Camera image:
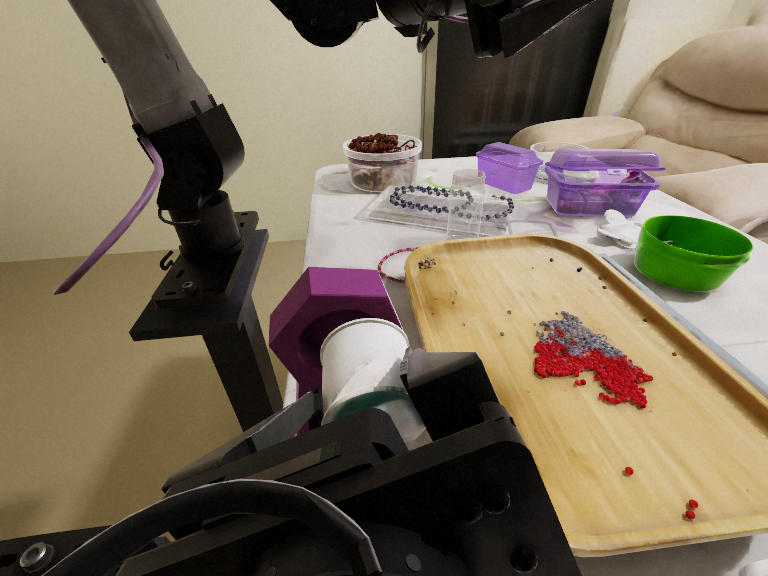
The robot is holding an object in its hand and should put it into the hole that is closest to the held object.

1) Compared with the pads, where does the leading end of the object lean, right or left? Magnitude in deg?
0°
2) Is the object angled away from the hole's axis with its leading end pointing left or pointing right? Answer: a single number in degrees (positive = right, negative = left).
4
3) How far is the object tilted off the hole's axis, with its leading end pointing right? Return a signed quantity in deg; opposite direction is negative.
4
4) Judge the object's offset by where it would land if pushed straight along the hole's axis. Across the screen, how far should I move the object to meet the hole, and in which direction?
11.6 mm to the left
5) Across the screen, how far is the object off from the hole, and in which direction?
11.6 mm to the right
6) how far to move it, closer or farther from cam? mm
farther, 4.7 mm
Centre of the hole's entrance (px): (342, 345)
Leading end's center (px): (365, 351)
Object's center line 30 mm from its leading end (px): (372, 396)
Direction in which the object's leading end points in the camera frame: [-0.15, -0.58, 0.80]
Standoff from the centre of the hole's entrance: 14.0 mm
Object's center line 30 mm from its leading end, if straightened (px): (376, 395)
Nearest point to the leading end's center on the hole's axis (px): (345, 362)
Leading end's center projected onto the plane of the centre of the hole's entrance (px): (360, 334)
